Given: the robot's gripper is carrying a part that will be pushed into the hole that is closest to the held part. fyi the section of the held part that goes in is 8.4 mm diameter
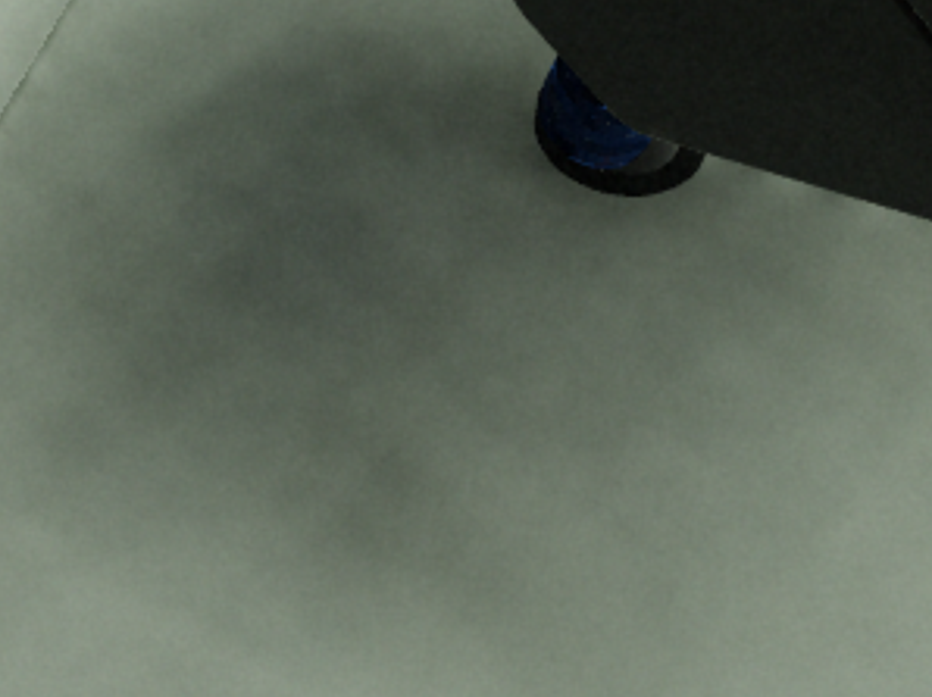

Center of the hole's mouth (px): [622, 129]
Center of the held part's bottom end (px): [594, 119]
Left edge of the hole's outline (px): [563, 117]
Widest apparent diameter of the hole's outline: 118 px
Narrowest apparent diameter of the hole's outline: 85 px
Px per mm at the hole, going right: 13.5
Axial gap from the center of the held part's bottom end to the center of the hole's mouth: 6.1 mm
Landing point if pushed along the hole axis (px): [584, 175]
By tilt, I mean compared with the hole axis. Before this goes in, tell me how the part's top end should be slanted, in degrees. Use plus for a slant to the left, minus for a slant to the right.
+10°
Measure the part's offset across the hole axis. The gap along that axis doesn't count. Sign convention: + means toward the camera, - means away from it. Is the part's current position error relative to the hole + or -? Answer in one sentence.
The error is +.
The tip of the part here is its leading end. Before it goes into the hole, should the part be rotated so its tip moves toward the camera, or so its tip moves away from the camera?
It should be rotated so its tip moves toward the camera.
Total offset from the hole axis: 5.6 mm
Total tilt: 15 degrees
